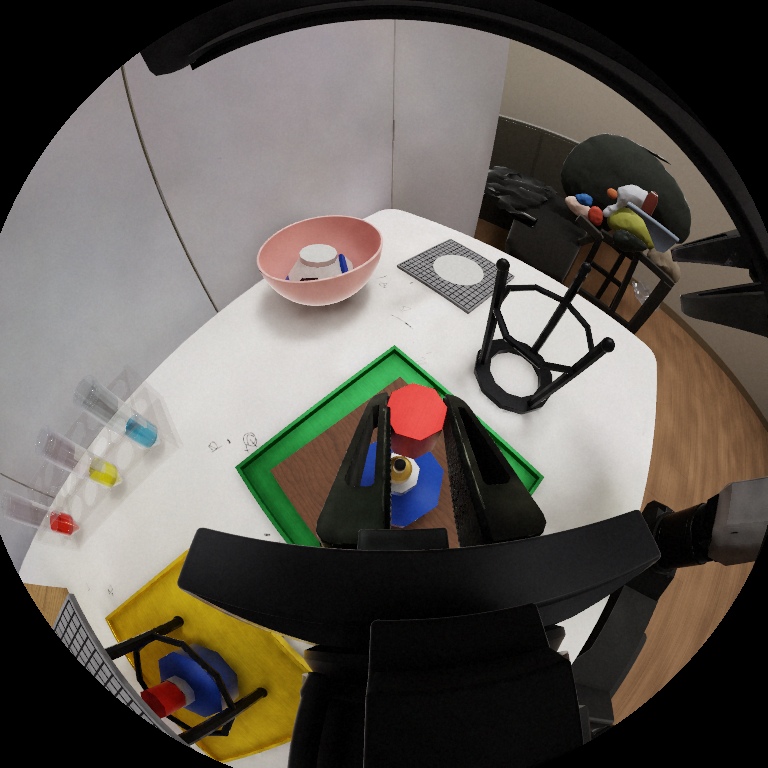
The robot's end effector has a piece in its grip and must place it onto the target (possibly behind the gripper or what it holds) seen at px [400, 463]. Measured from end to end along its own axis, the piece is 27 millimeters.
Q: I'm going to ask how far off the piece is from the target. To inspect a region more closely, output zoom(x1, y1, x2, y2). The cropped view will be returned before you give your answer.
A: zoom(370, 390, 480, 500)
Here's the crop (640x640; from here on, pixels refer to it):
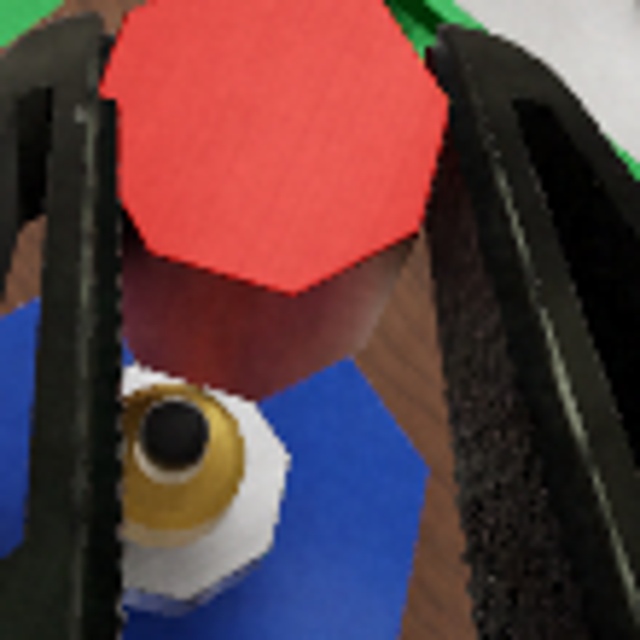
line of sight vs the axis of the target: 15 degrees
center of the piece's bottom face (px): (239,256)

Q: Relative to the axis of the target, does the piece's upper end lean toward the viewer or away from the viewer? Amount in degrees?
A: 0 degrees

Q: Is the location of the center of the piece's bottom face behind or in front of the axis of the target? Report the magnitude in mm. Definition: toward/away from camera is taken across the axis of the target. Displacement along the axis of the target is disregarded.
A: 8.5 mm behind

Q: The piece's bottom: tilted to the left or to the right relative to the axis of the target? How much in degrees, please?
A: 1 degree right

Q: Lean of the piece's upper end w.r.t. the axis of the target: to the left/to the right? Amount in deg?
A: 1 degree left
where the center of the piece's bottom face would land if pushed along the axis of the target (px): (213,352)
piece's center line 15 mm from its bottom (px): (255,186)
